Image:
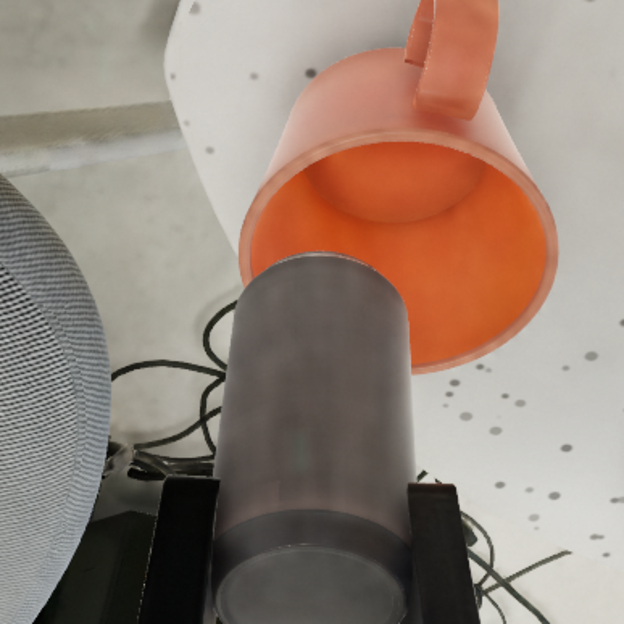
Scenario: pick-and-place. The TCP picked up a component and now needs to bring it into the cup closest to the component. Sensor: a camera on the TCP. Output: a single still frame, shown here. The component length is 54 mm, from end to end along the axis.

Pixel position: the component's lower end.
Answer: (321, 307)

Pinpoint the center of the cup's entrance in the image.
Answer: (398, 264)

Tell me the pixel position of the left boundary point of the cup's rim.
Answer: (250, 264)

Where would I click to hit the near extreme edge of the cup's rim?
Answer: (401, 142)

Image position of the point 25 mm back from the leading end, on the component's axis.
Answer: (317, 425)

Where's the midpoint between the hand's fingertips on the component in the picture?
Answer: (311, 520)

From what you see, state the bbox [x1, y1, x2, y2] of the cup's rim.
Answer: [250, 143, 545, 369]

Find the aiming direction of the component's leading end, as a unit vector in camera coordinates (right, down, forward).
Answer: [0.00, -0.58, 0.81]

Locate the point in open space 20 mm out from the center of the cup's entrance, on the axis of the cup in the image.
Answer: (401, 342)

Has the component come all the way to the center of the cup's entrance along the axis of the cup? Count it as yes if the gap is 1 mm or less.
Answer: No

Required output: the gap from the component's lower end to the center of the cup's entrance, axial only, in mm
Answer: 20.8 mm

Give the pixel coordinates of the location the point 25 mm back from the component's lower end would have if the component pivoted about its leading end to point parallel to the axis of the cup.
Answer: (316, 425)

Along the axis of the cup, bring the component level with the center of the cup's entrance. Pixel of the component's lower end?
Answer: (325, 226)

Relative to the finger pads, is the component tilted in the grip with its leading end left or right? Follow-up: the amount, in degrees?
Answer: Right, 1°

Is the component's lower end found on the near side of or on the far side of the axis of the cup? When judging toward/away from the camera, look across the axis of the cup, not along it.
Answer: Near side

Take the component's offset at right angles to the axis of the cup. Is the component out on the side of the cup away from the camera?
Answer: No
